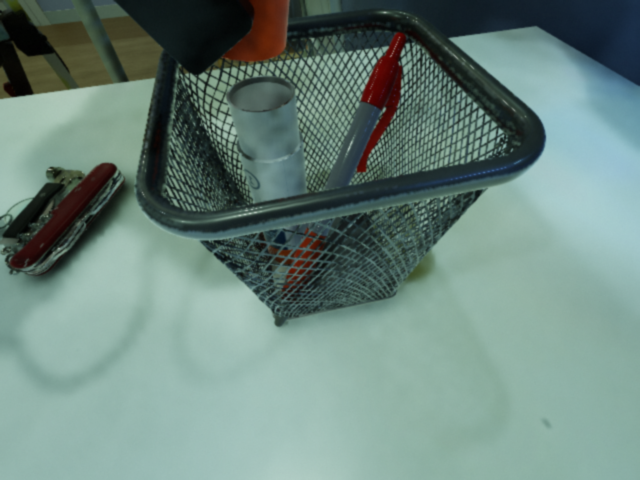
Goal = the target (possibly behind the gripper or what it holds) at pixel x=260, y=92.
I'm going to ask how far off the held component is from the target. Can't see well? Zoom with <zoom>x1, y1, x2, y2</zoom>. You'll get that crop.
<zoom>170, 0, 370, 200</zoom>
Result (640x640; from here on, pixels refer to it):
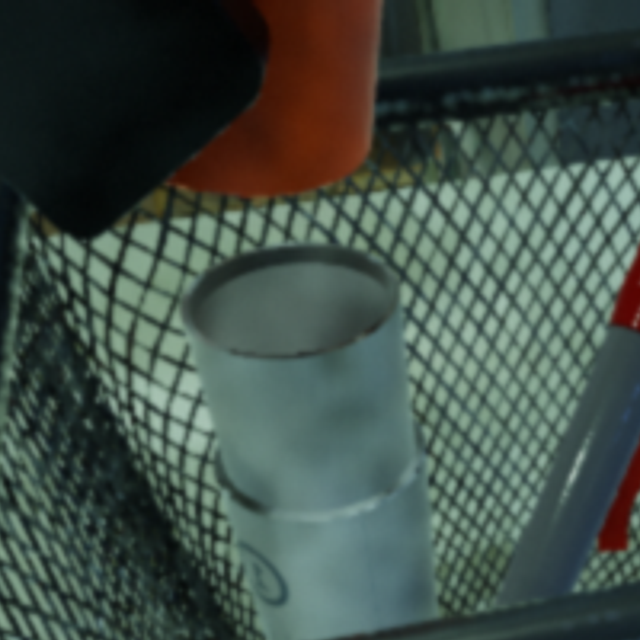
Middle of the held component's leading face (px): (219, 113)
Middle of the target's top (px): (291, 295)
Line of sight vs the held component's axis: 66°
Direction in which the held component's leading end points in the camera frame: [-0.20, 0.51, 0.84]
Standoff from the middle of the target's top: 17.9 mm
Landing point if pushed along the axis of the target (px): (262, 310)
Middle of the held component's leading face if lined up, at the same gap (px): (253, 100)
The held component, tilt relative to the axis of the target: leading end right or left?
Left
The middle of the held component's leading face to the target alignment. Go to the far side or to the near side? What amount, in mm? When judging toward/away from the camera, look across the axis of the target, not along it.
Far side, 2.1 mm
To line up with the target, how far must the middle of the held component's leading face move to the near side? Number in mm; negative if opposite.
-2.1
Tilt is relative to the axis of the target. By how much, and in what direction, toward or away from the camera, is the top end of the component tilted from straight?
6° toward the camera
